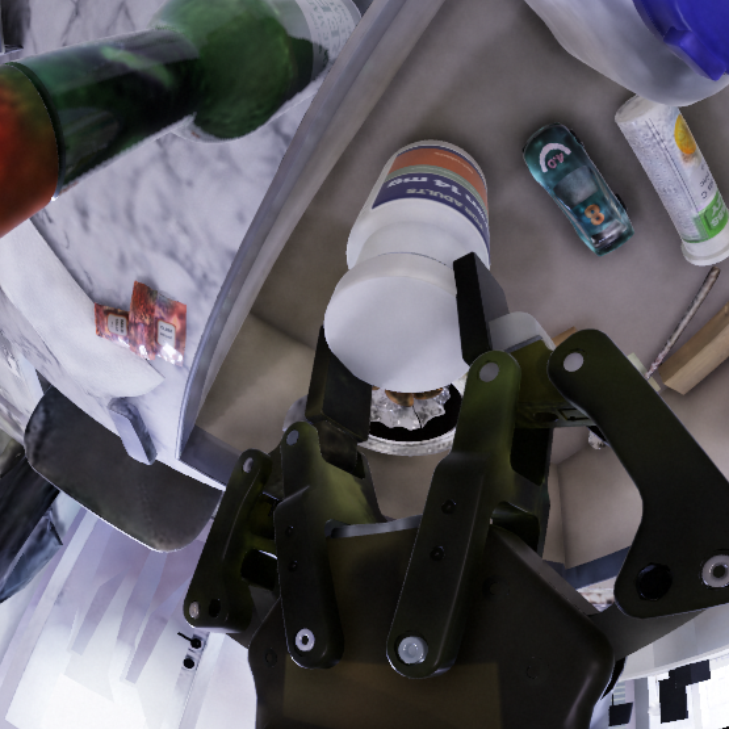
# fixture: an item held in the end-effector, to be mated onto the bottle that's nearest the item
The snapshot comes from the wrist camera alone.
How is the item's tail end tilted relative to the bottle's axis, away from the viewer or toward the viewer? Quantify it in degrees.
Toward, 1 degree

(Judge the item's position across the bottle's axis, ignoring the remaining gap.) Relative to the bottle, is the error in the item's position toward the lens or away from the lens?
Away from the lens
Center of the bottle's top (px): (407, 308)
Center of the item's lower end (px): (405, 318)
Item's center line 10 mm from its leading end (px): (400, 339)
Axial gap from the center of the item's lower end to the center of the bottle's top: 0.30 cm
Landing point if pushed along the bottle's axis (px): (406, 312)
